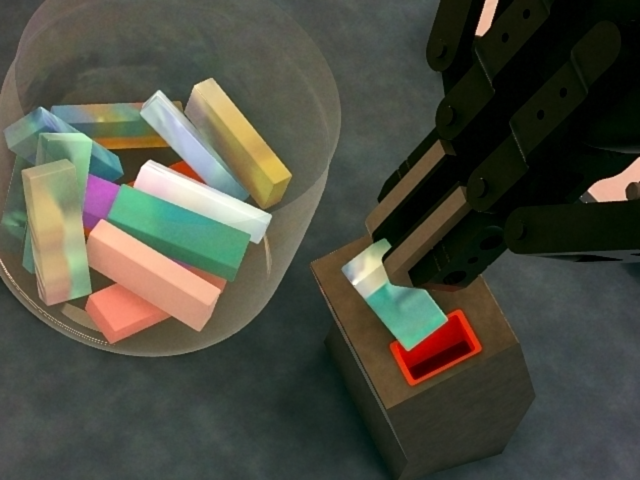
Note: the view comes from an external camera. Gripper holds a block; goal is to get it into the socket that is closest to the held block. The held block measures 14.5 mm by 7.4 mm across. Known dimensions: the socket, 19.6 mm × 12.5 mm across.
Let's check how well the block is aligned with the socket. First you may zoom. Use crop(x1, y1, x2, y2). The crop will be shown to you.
crop(340, 240, 510, 410)
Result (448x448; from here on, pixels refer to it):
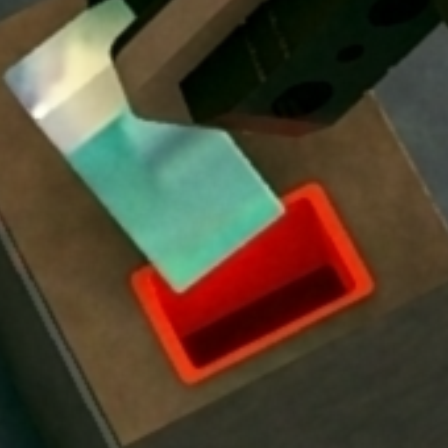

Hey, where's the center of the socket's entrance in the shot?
[251, 282]

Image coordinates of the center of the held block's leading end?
[215, 231]

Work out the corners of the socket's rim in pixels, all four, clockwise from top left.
[145, 277], [307, 194], [358, 288], [195, 371]

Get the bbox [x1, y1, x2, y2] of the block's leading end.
[144, 166, 287, 296]

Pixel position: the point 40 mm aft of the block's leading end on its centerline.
[81, 62]

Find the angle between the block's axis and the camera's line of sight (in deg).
33 degrees

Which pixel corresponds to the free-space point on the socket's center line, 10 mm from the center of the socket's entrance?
[237, 246]

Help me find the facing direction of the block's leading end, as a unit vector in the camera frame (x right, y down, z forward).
[0.37, 0.46, 0.81]

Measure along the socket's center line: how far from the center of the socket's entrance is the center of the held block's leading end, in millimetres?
8 mm

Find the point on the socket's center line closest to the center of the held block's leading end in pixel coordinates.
[241, 254]

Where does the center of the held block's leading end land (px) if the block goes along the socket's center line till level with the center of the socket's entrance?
[226, 259]

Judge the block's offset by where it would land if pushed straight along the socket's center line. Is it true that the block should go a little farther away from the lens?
No

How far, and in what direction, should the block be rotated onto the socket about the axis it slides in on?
8 degrees clockwise

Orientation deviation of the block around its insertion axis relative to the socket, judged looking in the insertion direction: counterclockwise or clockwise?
counterclockwise

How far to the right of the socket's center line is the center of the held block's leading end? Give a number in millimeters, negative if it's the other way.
-2

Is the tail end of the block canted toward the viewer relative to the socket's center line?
No

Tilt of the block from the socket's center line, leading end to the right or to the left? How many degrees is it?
Right, 10 degrees

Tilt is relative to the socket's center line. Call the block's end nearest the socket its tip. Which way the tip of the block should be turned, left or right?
It should be turned to the left.

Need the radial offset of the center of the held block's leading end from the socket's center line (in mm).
4 mm
